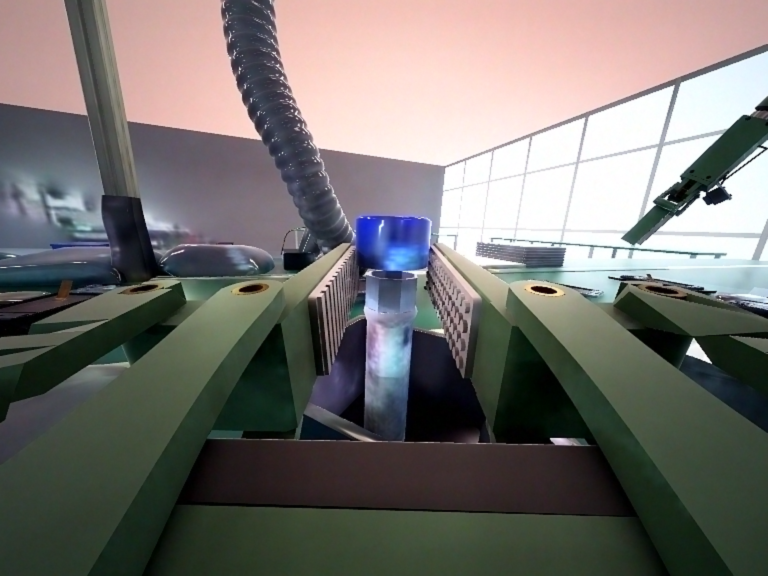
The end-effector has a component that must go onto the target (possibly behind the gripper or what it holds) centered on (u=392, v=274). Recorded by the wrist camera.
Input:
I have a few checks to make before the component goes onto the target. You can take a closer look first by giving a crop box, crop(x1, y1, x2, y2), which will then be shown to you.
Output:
crop(320, 190, 430, 300)
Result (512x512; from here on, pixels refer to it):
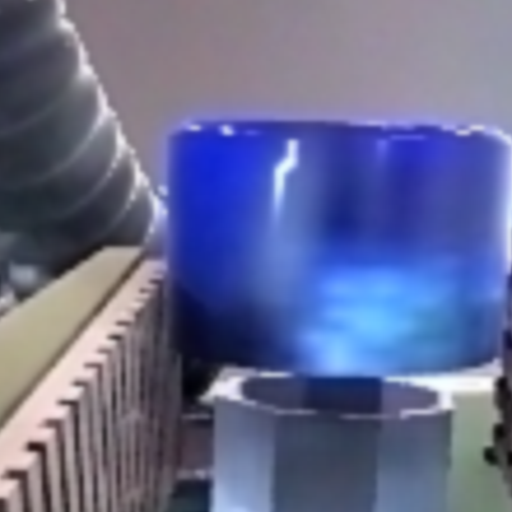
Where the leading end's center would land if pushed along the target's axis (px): [330, 419]
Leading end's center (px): [334, 344]
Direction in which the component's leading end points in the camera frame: [-0.03, 0.97, 0.26]

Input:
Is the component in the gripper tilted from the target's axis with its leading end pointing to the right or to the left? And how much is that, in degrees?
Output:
Right, 1°
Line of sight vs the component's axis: 81°
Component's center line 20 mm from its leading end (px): [341, 142]
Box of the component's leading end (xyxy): [166, 320, 501, 376]
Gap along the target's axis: 7.8 mm

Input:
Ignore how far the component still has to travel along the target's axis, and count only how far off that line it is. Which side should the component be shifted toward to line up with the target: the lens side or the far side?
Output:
the far side
